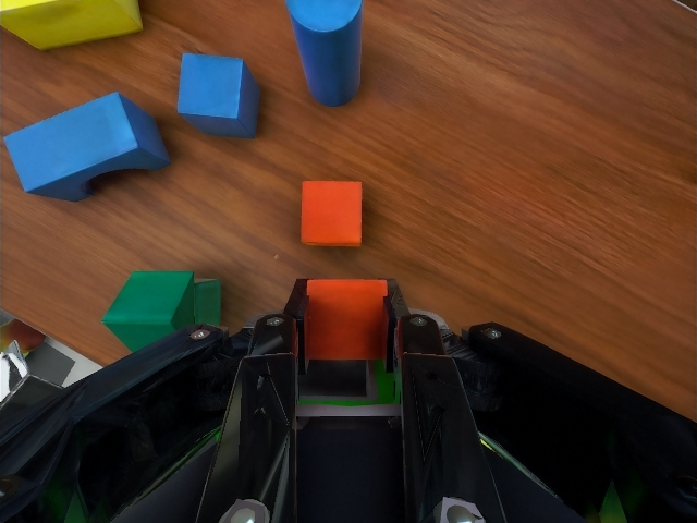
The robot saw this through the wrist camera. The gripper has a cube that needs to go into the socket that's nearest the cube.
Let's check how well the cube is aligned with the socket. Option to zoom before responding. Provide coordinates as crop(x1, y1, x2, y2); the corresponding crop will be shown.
crop(240, 250, 430, 440)
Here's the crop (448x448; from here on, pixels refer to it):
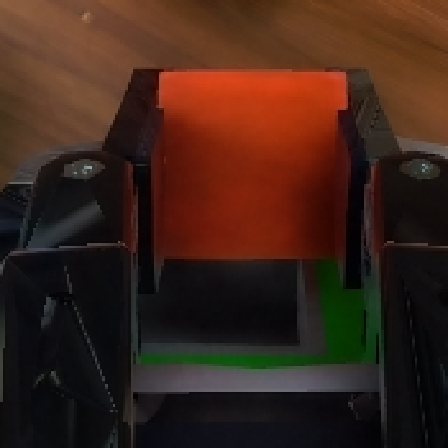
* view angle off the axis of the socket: 59°
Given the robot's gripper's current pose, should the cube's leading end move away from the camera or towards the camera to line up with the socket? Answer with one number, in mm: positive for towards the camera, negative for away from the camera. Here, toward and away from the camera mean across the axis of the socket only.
6.9
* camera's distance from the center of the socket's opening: 13.2 cm
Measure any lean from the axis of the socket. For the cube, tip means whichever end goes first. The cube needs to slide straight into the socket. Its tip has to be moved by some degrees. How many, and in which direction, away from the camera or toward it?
16 degrees, away from the camera.
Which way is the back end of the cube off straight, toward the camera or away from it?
Away from the camera, by 16°.
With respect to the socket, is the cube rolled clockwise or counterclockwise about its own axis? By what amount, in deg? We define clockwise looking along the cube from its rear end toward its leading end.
counterclockwise, 2°
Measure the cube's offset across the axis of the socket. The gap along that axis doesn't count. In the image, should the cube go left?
Yes
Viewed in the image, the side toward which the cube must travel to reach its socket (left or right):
Left
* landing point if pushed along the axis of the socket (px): [249, 261]
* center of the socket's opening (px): [211, 283]
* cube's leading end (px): [250, 238]
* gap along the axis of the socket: 4.4 mm
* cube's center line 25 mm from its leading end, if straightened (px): [251, 99]
